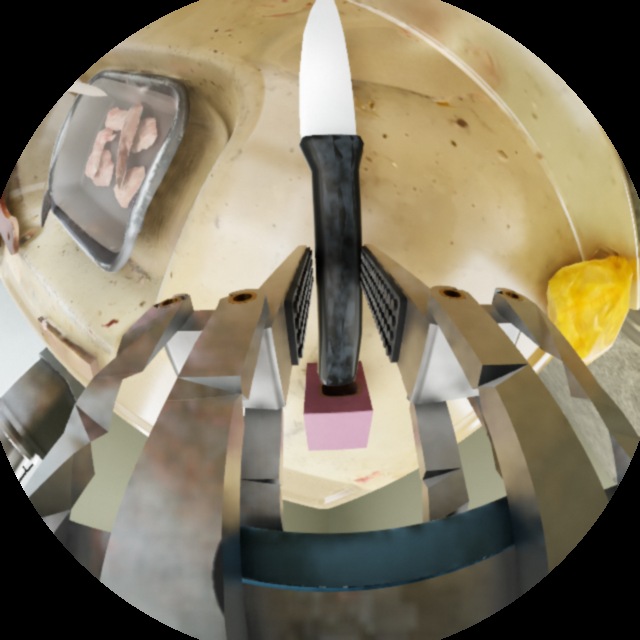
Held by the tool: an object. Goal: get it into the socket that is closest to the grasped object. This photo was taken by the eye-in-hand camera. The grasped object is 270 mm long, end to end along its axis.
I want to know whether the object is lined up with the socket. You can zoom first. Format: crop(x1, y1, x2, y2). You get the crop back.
crop(220, 230, 440, 450)
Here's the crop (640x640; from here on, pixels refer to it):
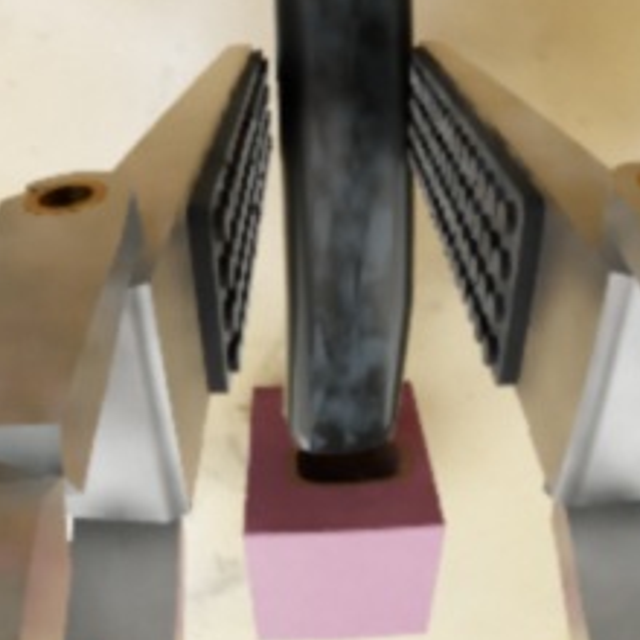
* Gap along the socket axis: 10.3 mm
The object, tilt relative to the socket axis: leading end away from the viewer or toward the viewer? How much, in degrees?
Away, 2°
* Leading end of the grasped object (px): x=340, y=441
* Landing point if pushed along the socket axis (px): x=340, y=472
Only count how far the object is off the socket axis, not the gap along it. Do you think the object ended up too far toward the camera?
Yes
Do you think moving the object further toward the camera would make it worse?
Yes
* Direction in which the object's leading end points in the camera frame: [0.04, 0.88, 0.47]
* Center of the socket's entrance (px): x=349, y=460
